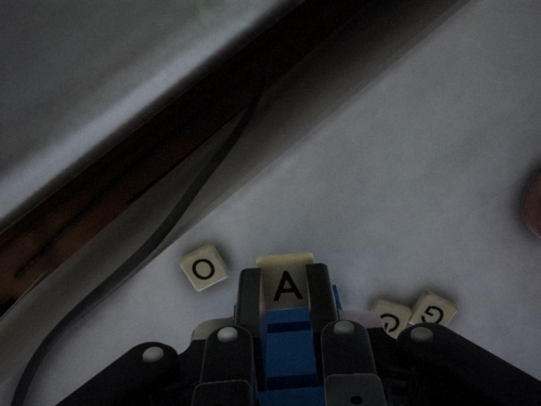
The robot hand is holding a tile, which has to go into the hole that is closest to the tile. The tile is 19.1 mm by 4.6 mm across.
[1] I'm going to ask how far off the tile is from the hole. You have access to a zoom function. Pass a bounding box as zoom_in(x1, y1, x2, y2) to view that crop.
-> zoom_in(180, 176, 410, 406)
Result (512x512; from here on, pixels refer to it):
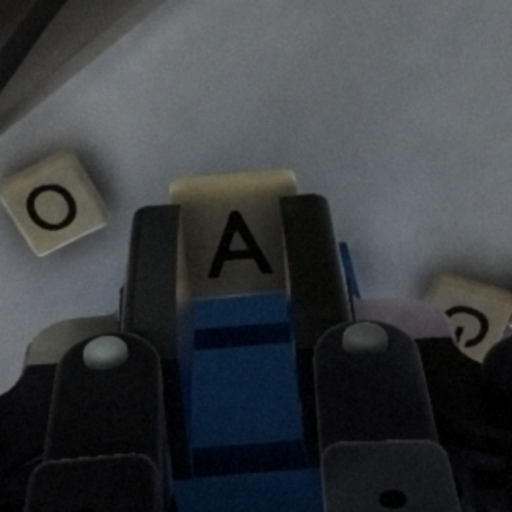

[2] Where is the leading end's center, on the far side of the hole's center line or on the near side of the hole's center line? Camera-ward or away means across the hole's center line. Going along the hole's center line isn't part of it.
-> near side

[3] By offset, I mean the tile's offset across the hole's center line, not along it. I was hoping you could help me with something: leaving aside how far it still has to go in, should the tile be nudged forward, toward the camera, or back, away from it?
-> back

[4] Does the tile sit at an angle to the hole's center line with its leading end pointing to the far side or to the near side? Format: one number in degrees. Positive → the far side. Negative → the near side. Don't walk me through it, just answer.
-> 0

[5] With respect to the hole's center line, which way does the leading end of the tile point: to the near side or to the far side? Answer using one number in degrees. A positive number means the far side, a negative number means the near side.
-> 0

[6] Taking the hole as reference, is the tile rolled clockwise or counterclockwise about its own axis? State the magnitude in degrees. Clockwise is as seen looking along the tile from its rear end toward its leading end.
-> 1° counterclockwise

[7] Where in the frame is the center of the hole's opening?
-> [256, 457]

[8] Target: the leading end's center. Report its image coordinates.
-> [242, 291]

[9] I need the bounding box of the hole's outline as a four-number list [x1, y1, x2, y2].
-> [190, 438, 325, 478]

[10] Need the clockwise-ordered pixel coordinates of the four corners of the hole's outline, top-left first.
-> [190, 448], [320, 438], [325, 467], [190, 478]

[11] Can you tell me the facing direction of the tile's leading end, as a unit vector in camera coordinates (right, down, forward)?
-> [0.09, 0.95, 0.31]

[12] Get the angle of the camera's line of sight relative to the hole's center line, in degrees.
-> 53

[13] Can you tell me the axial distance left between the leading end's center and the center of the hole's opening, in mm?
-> 34

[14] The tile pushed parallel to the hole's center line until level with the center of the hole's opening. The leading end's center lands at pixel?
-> [259, 472]

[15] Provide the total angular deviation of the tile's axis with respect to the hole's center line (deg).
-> 0
